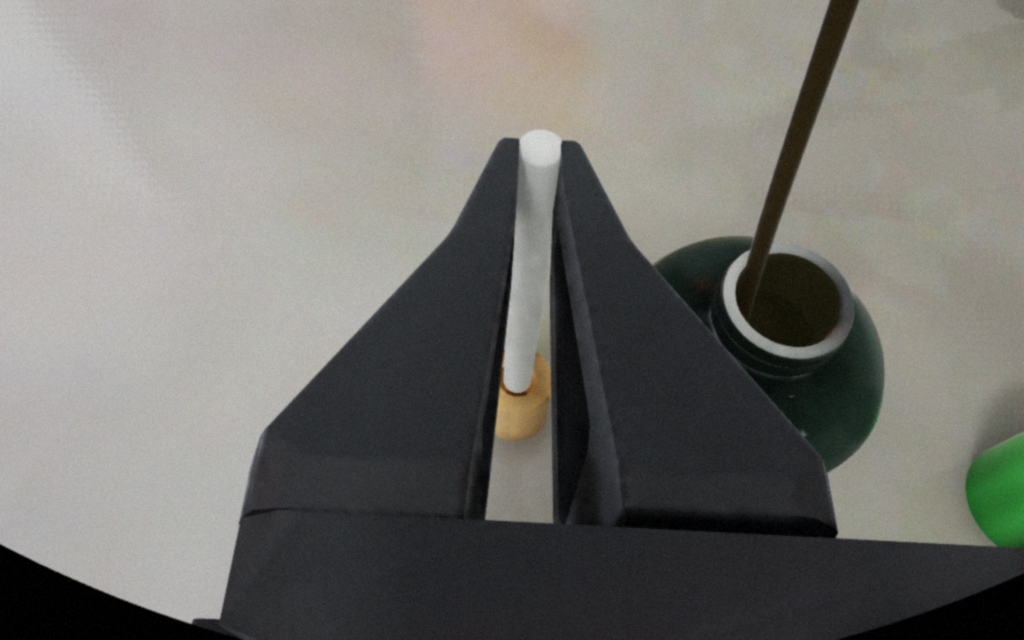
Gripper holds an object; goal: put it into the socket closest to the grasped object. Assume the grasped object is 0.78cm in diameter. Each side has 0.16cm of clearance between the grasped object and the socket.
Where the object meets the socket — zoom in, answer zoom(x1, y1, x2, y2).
zoom(470, 340, 570, 440)
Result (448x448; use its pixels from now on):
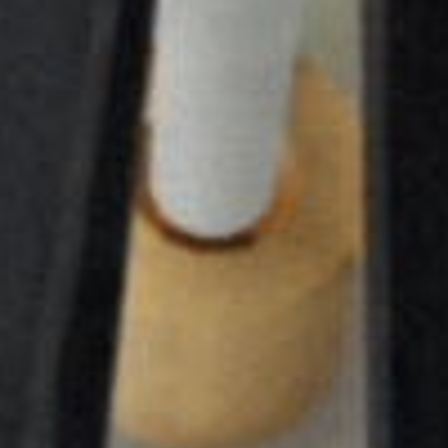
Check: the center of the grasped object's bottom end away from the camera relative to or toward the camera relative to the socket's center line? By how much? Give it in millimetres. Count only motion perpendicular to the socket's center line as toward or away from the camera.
1.8 mm toward
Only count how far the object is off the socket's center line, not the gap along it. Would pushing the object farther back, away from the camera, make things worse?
No
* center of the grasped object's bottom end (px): (211, 183)
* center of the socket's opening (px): (212, 172)
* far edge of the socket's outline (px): (218, 93)
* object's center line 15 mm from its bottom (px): (221, 90)
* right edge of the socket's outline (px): (299, 179)
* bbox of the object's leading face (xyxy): [150, 126, 273, 241]
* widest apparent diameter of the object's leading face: 125 px
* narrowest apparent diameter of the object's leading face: 114 px
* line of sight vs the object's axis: 21.8 degrees
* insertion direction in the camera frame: [-0.02, 0.44, 0.90]
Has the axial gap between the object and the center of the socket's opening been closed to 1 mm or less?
no
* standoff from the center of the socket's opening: 2.7 mm
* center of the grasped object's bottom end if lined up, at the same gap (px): (214, 156)
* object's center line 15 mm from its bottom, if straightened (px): (218, 90)
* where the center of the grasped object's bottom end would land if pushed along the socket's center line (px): (210, 198)
